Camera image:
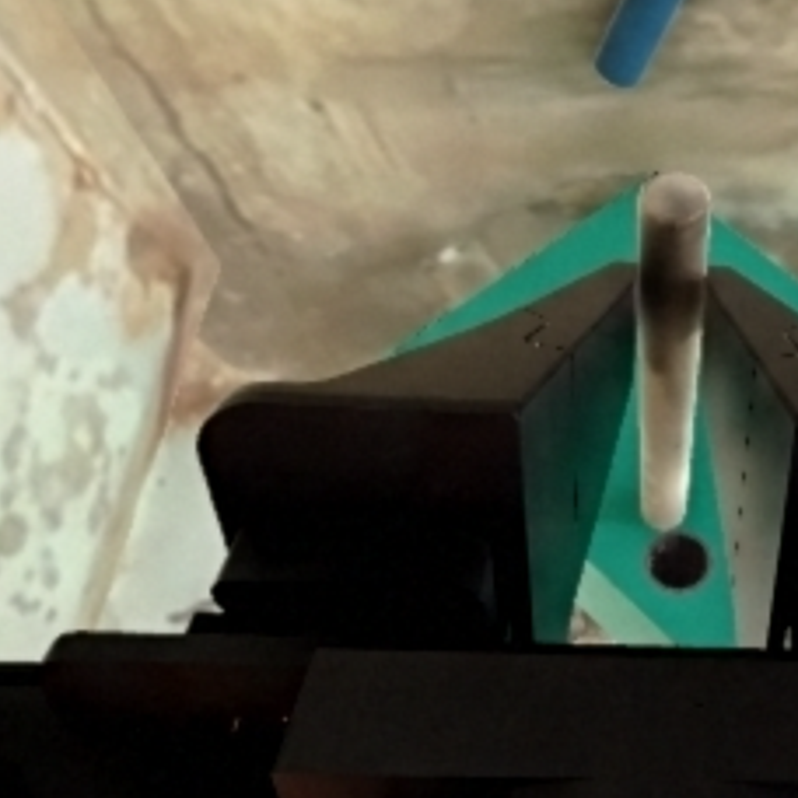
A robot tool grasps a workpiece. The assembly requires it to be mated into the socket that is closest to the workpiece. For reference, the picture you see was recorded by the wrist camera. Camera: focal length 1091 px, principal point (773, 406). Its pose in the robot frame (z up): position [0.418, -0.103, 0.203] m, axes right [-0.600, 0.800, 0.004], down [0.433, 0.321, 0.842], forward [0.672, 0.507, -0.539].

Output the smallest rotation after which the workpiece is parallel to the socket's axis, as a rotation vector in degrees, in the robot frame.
[3, -4, 0]
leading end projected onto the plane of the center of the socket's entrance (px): (662, 522)
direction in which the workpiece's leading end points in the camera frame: [-0.10, 0.46, 0.88]
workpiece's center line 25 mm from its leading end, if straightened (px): (665, 457)
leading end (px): (663, 511)
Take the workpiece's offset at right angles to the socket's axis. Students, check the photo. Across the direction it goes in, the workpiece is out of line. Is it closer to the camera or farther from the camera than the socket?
Farther
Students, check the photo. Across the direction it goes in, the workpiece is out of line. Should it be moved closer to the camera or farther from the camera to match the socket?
Closer
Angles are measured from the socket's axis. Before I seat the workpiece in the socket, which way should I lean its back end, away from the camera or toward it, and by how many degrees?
Away from the camera, by 5 degrees.
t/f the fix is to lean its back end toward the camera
false
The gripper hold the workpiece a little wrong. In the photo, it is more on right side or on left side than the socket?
Left side
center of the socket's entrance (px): (678, 561)
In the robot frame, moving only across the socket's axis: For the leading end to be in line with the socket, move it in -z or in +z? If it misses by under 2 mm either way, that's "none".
+z
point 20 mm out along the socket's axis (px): (681, 522)
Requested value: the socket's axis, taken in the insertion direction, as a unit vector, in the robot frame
[0.86, 0.51, 0.00]
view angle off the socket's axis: 24°
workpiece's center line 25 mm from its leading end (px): (664, 467)
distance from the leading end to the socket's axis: 11 mm
